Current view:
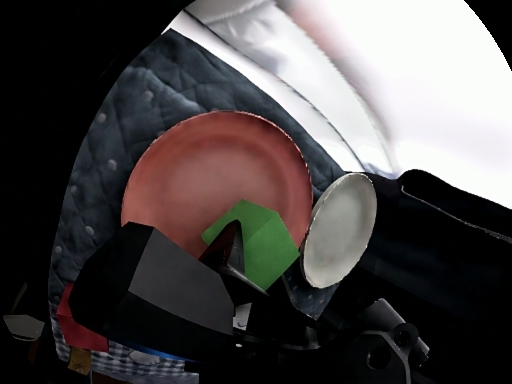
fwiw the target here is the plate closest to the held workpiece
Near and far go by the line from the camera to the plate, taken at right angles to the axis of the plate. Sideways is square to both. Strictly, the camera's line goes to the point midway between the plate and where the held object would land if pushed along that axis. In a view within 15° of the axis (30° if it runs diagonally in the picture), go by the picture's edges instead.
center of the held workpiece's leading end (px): (236, 235)
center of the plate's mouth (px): (234, 223)
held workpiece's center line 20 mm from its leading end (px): (247, 243)
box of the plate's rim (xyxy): [123, 113, 311, 304]
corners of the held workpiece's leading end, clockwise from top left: (199, 235), (242, 198), (266, 235), (230, 269)
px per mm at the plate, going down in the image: 1.1
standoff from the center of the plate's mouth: 2 mm
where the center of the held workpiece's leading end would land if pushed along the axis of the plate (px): (235, 234)
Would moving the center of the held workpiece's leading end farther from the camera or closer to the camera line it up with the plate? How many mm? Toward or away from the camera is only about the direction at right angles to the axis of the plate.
9 mm closer
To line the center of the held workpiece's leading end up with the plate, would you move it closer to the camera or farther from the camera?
closer
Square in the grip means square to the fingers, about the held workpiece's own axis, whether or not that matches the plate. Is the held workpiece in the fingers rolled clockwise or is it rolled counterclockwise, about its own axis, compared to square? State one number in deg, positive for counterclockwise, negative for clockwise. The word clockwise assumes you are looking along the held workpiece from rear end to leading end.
-8.8
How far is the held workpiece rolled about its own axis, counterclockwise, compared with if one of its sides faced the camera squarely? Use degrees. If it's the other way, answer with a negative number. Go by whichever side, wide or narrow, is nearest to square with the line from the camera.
-13.0
